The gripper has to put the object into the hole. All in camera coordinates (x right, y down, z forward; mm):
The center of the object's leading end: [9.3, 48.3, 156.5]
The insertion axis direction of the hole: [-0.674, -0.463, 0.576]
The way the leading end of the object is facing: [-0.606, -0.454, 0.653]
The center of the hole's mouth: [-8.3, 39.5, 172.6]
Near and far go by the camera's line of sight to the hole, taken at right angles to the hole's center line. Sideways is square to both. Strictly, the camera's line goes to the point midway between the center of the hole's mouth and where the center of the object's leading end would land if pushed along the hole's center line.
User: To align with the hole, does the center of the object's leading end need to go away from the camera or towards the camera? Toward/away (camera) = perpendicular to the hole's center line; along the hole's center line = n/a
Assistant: Away
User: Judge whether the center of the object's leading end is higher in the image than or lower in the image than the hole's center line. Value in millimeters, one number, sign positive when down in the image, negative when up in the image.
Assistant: -2
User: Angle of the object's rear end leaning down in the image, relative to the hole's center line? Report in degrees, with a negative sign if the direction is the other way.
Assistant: 3
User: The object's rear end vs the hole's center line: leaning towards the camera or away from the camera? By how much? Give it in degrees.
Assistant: Towards, 5°
